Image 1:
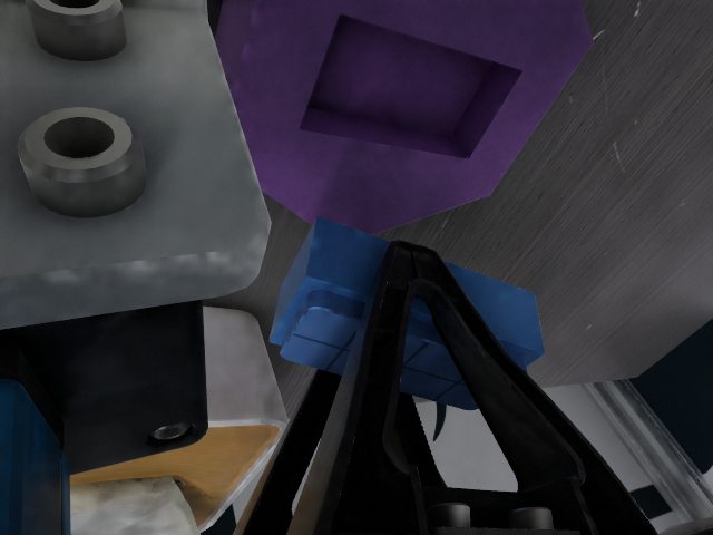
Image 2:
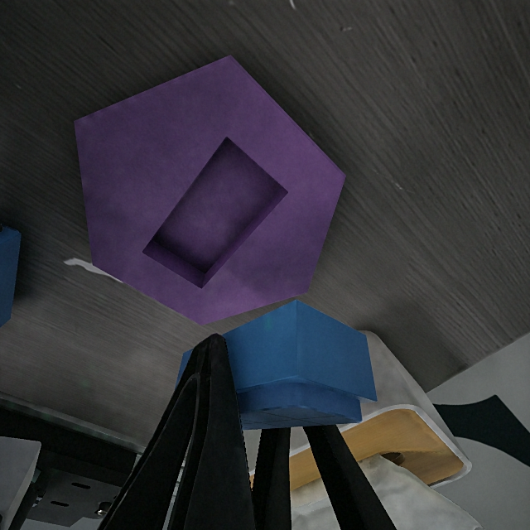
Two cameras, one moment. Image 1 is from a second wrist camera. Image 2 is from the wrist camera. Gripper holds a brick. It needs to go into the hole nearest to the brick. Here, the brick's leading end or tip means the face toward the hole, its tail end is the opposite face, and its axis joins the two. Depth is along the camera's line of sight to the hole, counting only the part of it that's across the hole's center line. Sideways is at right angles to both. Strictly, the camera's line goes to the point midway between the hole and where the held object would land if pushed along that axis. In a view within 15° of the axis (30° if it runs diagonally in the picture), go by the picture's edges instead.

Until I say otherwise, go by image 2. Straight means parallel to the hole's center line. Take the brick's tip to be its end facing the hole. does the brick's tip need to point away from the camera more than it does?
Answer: yes
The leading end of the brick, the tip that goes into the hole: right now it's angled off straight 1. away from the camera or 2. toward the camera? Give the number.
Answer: 2
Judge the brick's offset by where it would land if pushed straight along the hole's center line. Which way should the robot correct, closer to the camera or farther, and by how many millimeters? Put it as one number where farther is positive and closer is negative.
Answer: -26.5 mm
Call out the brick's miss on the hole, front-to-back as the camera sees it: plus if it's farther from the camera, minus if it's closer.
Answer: +26.5 mm
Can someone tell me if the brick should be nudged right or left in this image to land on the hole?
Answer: It should be nudged left.
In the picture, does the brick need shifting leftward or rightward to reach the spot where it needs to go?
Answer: It needs shifting leftward.
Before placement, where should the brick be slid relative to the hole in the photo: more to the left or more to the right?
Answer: It should be slid more to the left.
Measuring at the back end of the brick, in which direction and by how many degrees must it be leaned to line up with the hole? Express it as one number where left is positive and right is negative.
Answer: -4°
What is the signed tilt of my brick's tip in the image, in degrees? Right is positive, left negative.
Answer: 4°
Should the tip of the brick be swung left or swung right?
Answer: It should be swung left.
